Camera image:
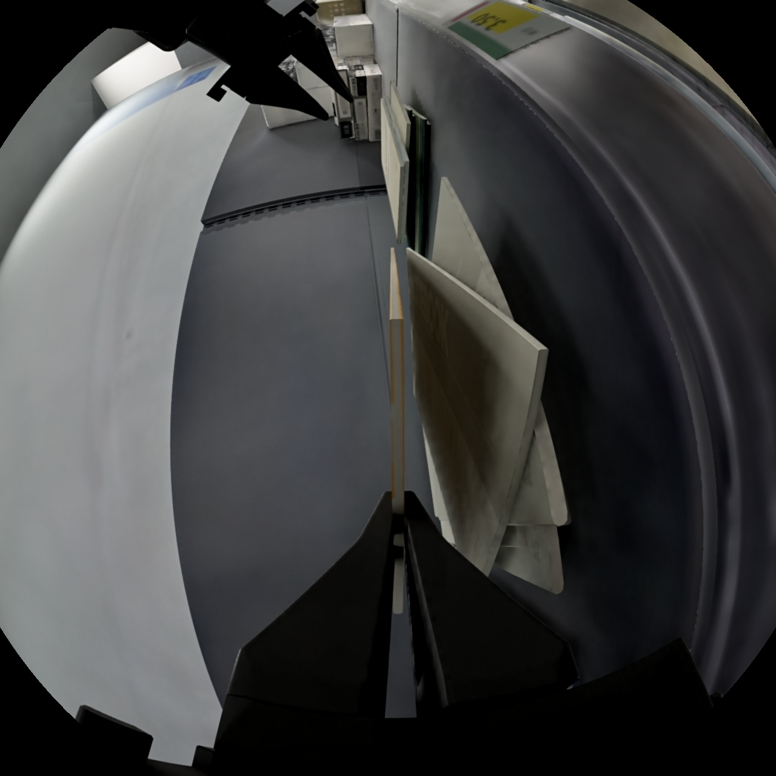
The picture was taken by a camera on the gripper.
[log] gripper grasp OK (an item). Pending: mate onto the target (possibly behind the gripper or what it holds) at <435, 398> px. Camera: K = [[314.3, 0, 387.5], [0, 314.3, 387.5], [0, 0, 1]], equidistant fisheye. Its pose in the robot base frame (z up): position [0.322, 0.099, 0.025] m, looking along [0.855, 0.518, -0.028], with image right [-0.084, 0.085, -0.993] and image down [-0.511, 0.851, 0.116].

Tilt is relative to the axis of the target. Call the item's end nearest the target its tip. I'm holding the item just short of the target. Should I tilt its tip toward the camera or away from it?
Away from the camera.
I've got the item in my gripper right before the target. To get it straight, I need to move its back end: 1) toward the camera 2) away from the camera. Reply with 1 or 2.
1
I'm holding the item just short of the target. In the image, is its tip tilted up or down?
Down
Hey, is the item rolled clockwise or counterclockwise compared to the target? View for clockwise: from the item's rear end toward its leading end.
Counterclockwise
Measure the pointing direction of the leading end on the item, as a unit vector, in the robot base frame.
[-0.09, 0.05, -0.99]
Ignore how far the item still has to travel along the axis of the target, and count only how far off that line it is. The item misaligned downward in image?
No
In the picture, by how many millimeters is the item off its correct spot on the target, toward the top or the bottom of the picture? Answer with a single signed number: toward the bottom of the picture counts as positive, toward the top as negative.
-9.5 mm
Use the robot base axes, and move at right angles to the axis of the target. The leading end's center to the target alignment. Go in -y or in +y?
+y
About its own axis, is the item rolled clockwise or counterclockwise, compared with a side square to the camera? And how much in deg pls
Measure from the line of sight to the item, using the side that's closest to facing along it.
29 deg clockwise
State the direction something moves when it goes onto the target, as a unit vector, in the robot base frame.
[0.00, 0.00, -1.00]
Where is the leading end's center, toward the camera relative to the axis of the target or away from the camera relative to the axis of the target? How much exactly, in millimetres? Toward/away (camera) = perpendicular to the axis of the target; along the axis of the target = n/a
Hard to tell from this view: probably between 16.0 mm toward and 2.0 mm toward. A closer look or another angle would help.
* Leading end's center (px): (398, 386)
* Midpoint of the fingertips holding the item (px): (398, 503)
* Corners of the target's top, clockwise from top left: (405, 265), (525, 409), (469, 603), (413, 396)
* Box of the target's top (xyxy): [405, 265, 525, 603]
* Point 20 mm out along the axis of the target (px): (401, 402)
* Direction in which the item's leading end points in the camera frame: [1.00, -0.02, -0.02]
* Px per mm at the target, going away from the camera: 0.3
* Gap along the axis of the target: 21.1 mm
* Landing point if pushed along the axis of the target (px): (435, 382)
